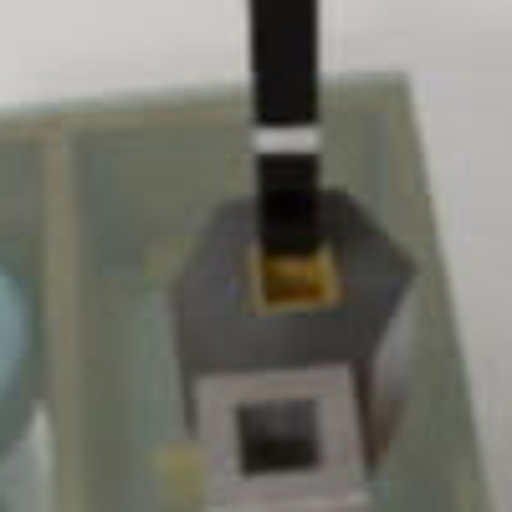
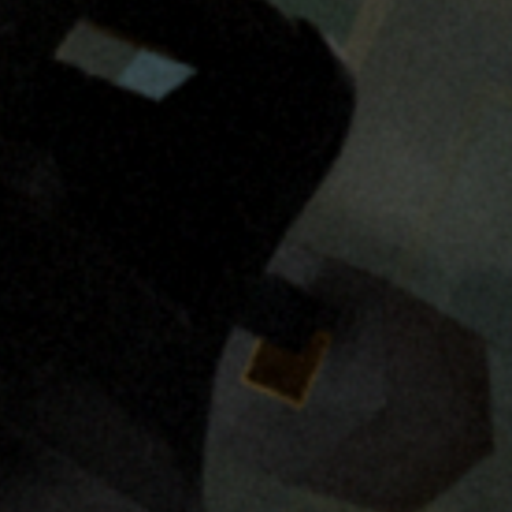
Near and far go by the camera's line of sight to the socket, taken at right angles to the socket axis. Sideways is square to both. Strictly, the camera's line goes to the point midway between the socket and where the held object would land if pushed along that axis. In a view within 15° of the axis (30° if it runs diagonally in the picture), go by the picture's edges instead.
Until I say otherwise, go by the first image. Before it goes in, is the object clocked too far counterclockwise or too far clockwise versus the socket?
clockwise
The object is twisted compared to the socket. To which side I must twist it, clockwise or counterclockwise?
Counterclockwise
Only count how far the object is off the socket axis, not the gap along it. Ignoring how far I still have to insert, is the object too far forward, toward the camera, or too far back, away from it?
It's too far back.
